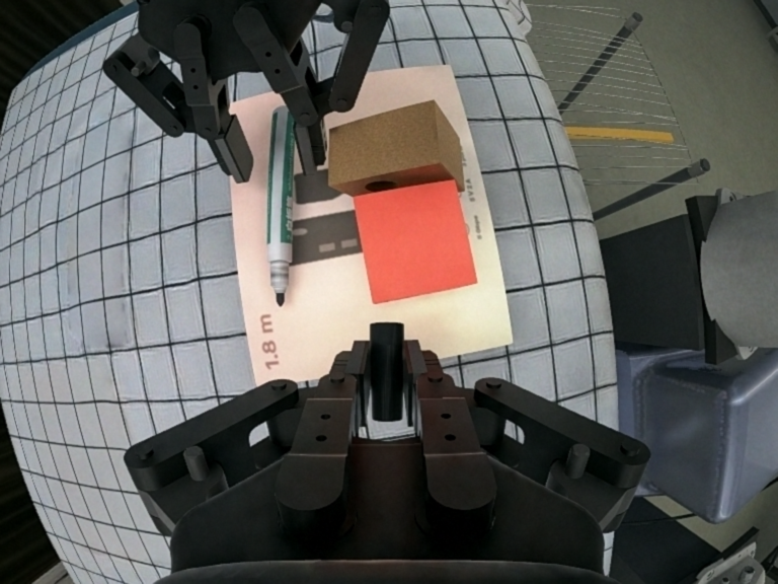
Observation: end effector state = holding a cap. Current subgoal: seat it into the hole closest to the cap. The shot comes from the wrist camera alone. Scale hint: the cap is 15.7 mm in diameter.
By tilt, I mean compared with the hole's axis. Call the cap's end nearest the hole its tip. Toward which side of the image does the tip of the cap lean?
Right
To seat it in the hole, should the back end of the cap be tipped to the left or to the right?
right
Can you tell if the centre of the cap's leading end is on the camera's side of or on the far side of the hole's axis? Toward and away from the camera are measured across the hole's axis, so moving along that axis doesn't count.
camera's side
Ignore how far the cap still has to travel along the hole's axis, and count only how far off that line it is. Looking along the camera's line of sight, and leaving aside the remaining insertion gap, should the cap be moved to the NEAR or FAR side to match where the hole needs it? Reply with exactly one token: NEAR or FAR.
FAR
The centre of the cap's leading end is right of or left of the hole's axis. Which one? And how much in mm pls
0.0 mm
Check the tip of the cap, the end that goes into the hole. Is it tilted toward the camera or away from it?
Away from it
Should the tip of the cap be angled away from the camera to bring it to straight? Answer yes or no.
no
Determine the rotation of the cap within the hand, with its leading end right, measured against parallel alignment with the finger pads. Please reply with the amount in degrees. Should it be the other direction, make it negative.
0
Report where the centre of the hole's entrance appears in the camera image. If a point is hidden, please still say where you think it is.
[382, 186]
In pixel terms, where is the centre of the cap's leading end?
[386, 324]
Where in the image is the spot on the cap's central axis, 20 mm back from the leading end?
[387, 368]
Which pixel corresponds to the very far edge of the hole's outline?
[382, 192]
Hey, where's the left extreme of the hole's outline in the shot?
[364, 187]
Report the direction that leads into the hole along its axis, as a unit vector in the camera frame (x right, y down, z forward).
[-0.04, -1.00, 0.04]
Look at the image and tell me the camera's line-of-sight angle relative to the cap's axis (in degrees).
83
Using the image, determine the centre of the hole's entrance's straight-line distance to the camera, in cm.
18.1 cm
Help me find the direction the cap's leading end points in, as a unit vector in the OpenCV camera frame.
[-0.01, -0.98, 0.21]
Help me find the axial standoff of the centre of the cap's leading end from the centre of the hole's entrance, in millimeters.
67.9
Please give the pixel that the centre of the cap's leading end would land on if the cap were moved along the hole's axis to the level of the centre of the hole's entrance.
[381, 180]
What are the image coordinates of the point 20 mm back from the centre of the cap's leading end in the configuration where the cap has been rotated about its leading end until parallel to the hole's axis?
[388, 367]
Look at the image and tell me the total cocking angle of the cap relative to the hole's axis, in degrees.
10
